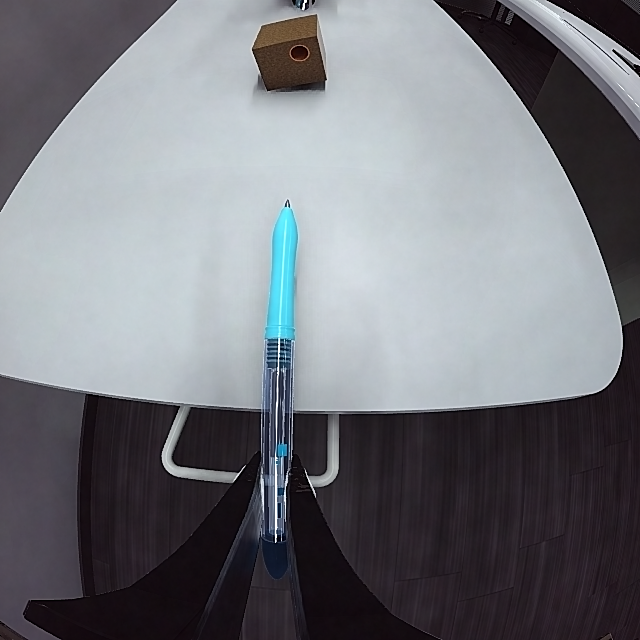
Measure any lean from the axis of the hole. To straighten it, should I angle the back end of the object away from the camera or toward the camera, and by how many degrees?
Toward the camera, 8 degrees
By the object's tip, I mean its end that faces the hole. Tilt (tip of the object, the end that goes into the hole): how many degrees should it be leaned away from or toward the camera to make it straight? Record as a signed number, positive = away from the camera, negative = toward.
8°
